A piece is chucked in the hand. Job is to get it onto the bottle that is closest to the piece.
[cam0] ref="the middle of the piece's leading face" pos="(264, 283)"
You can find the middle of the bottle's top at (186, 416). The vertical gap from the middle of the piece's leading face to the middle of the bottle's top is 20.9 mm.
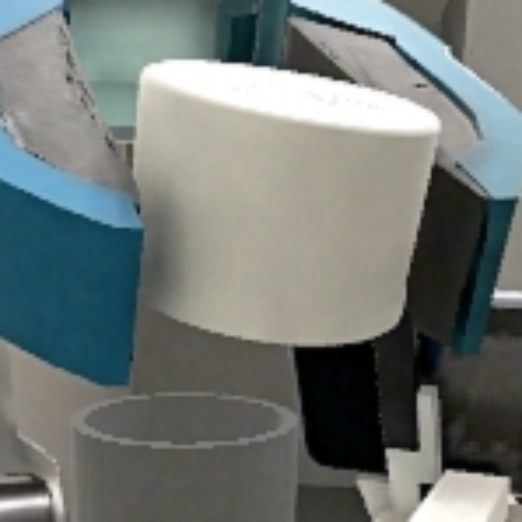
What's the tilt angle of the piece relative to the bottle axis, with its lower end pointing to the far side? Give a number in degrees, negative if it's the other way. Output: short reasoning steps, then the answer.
If it were straight, the piece would be seen about 86° from end-on
It's seen about 70° from end-on
Its back end leans 86 - 70 = 16° to the near side, so its lower end points to the far side
So: 16
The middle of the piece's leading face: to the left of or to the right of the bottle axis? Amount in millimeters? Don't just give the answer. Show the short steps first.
Lower end at (264, 283), bottle at (186, 416)
Gap along the axis ≈ 20.9 mm
Pushed straight on, it lands at (261, 421)
Its miss has a component of 75.2 px right
Scale that way ≈ 6.47 px/mm
Offset = 75.2 / 6.47 = 11.6 mm
So: Right, 11.6 mm
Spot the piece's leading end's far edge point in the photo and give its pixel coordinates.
(263, 240)
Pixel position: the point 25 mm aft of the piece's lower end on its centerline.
(291, 105)
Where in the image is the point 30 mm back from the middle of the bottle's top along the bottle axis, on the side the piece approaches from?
(185, 217)
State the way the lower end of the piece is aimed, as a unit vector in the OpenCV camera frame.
[-0.16, 0.85, 0.50]
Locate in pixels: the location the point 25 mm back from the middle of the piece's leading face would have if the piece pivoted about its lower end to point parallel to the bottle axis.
(268, 102)
